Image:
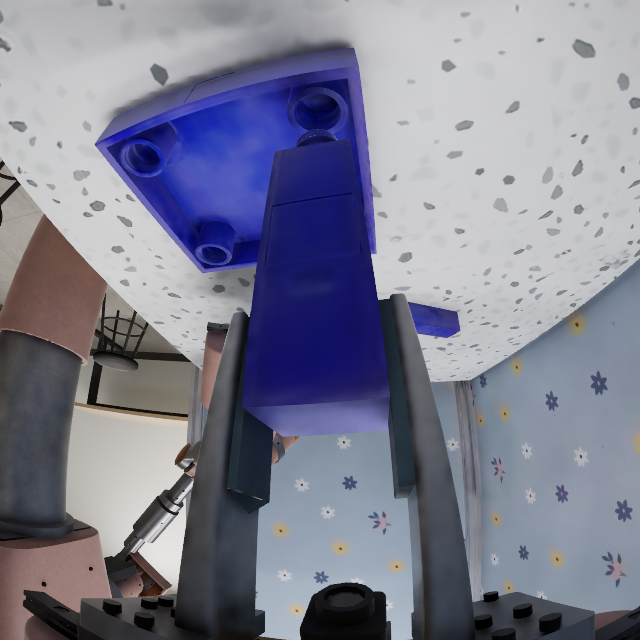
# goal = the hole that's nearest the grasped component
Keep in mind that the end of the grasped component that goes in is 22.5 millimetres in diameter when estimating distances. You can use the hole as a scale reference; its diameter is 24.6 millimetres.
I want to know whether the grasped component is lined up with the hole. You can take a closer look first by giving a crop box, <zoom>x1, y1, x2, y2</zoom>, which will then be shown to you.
<zoom>210, 0, 490, 280</zoom>
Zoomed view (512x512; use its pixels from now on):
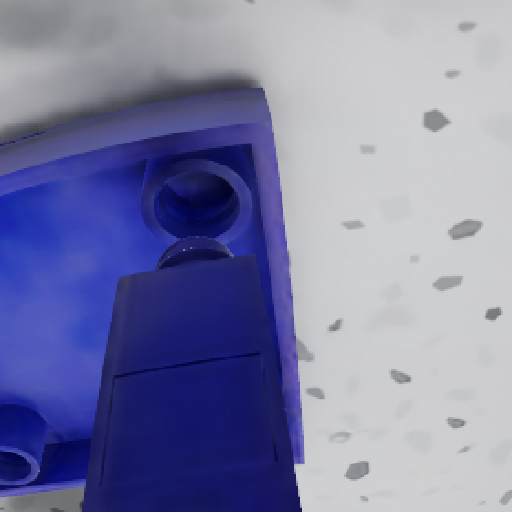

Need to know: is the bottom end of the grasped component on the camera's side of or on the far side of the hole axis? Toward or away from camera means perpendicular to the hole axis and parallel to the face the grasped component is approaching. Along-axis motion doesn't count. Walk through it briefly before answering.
Leading end at x=196, y=268, hole at x=196, y=207
Gap along the axis ≈ 27.9 mm
Pushed straight in, it lands at x=198, y=217
Its miss has a component of 10.0 px away from the camera
Scale that way ≈ 2.79 px/mm
Offset = 10.0 / 2.79 = 3.6 mm
Final answer: Far side

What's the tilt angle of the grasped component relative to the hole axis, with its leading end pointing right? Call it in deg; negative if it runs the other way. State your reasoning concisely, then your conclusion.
Leading end at x=196, y=268
50 mm back along its center line: x=200, y=384
If it were straight, that would be at x=194, y=408
The difference has a component of 5.6 px right
At about 4.93 px/mm, that's 5.6 / 4.93 = 1.1 mm
Its tail end leans asin(1.1 / 50) = 1° that way, so its leading end points left
Final answer: -1

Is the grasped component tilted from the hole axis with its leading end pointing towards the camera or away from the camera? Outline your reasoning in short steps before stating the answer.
If it were straight, the grasped component would be seen about 35° from end-on
It's seen about 28° from end-on
Its tail end leans 35 - 28 = 7° towards the camera, so its leading end points away from the camera
Final answer: Away
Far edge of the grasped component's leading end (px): x=196, y=301
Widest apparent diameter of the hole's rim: 87 px
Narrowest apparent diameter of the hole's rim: 70 px
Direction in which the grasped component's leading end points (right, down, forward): [-0.02, -0.85, 0.53]
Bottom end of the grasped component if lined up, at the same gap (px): x=194, y=258
